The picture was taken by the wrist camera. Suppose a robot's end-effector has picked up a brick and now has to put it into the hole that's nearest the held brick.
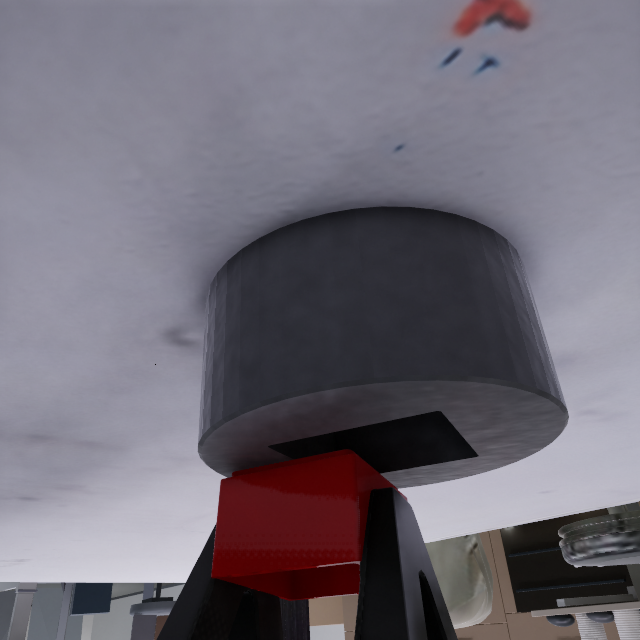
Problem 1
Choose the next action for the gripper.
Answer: Swing the brick's tail end 2 degrees to the right and 6 degrees further from the camera, pivoting on its leading end. Shift the brick 1.37 cm to the right and 1.23 cm nearer to the camera. Then push it straight in.

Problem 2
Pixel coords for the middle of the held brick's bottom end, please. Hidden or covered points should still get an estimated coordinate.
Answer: (318, 479)

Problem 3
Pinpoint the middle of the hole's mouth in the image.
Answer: (380, 451)

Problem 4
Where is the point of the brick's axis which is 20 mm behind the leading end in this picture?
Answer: (318, 577)

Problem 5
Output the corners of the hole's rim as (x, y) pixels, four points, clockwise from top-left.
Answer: (266, 446), (440, 410), (479, 456), (337, 480)

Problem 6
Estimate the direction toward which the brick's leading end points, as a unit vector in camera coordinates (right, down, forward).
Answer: [-0.01, -0.81, 0.58]

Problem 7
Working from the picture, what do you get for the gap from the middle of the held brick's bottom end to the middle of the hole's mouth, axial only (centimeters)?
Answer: 0.18 cm

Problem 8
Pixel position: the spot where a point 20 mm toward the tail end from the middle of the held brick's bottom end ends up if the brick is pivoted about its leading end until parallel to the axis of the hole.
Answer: (323, 578)

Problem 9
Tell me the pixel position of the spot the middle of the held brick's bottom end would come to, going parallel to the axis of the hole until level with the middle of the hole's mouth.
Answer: (317, 471)
